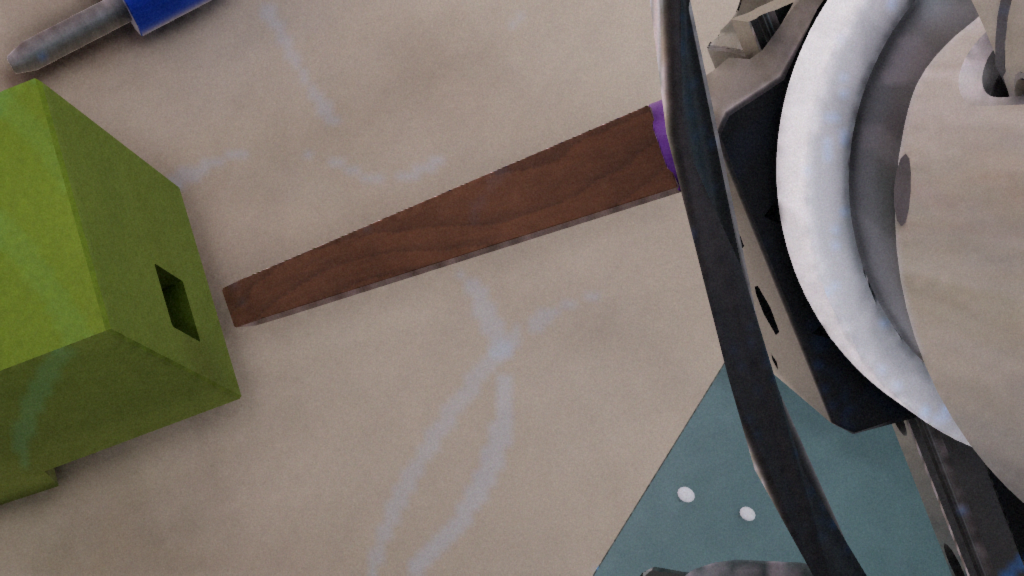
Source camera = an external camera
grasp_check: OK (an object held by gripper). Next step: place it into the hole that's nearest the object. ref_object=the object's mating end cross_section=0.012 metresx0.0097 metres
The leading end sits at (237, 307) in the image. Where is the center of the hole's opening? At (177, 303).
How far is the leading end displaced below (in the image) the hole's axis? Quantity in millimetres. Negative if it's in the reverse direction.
4.1

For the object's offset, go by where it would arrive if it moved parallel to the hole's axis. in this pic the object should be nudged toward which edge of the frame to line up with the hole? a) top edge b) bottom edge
a

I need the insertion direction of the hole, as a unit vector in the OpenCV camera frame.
[-0.93, 0.35, 0.10]

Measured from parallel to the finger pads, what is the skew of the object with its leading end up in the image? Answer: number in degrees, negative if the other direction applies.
0.6

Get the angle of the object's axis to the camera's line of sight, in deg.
70.5°

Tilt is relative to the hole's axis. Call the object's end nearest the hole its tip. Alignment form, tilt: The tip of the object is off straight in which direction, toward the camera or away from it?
The tip is off straight by 6.2° away from the camera.

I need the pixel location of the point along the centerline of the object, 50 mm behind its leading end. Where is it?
(523, 201)

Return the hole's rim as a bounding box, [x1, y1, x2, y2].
[154, 263, 200, 342]

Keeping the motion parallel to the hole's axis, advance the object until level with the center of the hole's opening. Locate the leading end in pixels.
(180, 329)

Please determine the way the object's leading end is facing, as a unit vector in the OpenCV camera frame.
[-0.92, 0.33, 0.20]

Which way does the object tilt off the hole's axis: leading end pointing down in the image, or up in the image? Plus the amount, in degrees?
up, 0.3°

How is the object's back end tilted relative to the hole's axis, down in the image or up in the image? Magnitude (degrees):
down, 0.3°

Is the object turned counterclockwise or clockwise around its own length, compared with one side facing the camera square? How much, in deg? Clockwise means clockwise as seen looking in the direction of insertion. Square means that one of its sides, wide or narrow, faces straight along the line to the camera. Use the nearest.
clockwise, 5.8°

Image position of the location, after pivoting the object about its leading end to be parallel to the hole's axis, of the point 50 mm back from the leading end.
(527, 198)

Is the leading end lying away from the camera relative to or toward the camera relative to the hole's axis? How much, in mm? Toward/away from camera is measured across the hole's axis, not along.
toward, 4.3 mm

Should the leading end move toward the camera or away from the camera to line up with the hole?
away

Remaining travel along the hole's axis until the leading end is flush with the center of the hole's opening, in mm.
10.1 mm

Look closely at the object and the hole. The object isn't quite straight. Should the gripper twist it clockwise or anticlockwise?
clockwise

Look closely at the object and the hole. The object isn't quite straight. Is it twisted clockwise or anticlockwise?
anticlockwise

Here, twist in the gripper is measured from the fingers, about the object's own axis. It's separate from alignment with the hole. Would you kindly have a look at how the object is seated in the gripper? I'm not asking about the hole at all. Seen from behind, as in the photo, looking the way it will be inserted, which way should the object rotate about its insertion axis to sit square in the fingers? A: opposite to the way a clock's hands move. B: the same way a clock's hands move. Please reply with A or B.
A
